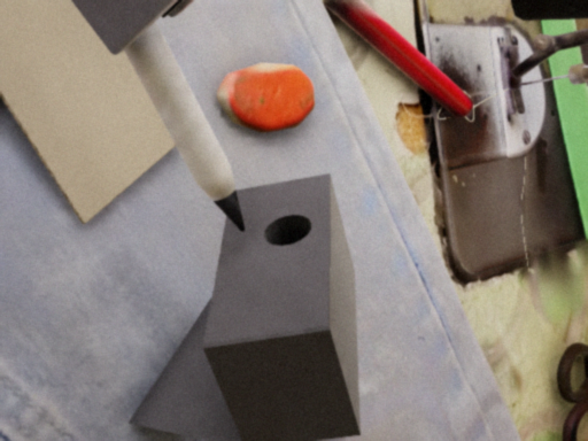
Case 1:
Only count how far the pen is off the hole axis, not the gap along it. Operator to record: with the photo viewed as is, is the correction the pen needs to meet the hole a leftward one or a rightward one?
Rightward
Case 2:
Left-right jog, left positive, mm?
-10.9 mm
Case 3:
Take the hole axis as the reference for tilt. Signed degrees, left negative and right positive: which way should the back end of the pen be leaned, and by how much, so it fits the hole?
+9°
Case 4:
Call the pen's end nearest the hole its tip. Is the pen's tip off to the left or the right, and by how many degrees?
The right, 9°
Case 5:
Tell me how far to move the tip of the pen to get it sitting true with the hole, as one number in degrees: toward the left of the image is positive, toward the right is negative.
9°
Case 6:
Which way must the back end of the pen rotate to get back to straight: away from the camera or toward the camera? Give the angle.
Toward the camera, 10°
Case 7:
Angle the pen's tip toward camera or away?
away
